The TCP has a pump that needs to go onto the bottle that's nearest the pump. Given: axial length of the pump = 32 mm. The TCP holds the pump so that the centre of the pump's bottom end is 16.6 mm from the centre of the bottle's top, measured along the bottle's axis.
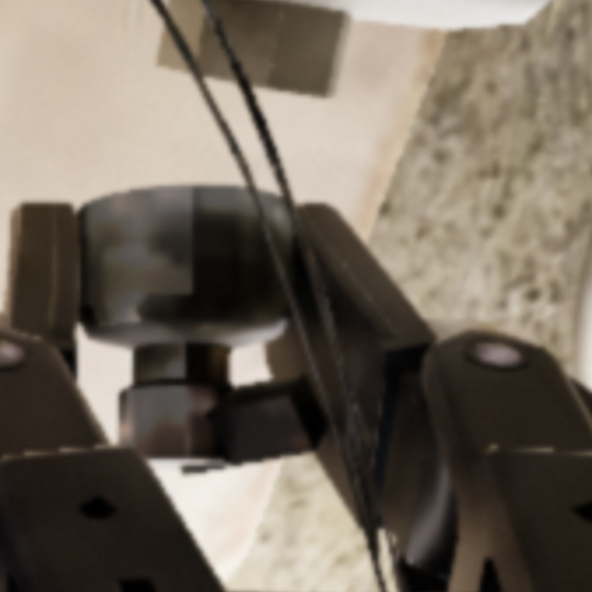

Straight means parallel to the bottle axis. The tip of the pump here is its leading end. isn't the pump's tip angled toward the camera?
no

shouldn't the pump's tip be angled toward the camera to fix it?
yes

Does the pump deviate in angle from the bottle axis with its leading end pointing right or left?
left

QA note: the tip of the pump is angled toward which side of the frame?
Left

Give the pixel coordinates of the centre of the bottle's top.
[245, 81]

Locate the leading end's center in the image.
[182, 208]

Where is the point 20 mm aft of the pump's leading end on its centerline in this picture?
[180, 375]

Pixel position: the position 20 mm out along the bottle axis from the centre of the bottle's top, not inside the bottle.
[207, 258]

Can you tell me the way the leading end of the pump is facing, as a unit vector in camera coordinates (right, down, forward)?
[0.05, -0.97, 0.23]

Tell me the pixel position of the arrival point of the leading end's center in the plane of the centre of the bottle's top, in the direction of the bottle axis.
[211, 71]
